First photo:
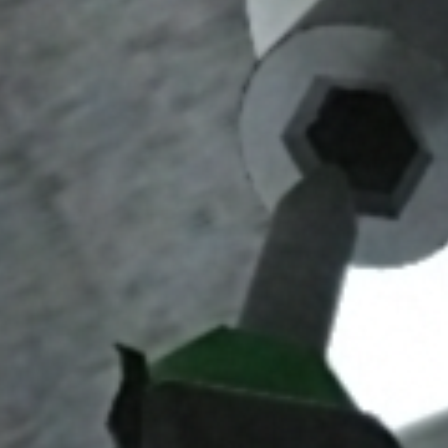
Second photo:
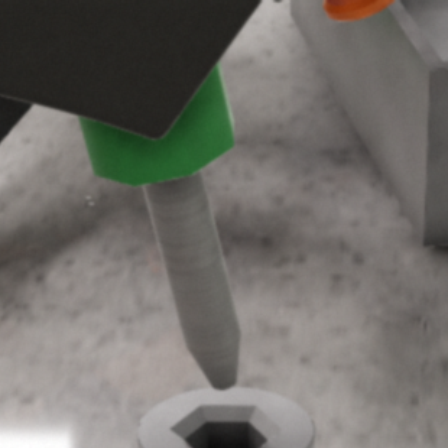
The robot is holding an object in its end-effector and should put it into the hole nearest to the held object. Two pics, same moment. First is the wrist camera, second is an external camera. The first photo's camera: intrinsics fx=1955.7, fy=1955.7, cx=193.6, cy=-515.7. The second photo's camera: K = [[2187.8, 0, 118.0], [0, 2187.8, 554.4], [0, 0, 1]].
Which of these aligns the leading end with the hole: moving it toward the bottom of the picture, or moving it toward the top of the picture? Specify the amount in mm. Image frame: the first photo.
0.4 mm up

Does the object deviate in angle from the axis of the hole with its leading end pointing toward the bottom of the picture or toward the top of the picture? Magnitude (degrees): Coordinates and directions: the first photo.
7 deg up

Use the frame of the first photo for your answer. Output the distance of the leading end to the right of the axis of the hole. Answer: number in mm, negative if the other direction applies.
-0.6

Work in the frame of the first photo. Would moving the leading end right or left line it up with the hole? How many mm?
0.6 mm right
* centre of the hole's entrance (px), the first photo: x=356, y=147
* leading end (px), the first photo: x=328, y=178
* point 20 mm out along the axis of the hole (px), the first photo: x=279, y=249
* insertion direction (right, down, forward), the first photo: [0.37, -0.08, 0.92]
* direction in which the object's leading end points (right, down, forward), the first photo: [0.22, -0.21, 0.95]
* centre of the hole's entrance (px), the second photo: x=225, y=429
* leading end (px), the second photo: x=225, y=384
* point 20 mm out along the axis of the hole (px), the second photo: x=222, y=282
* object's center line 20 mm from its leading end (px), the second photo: x=188, y=241
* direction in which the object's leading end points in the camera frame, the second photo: [0.24, 0.78, 0.57]
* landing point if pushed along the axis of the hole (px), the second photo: x=225, y=426
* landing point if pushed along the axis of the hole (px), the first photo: x=349, y=150

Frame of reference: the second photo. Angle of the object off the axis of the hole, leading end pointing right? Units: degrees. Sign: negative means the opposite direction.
+11

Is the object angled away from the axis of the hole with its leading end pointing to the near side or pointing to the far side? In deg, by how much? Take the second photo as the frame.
3 deg to the far side
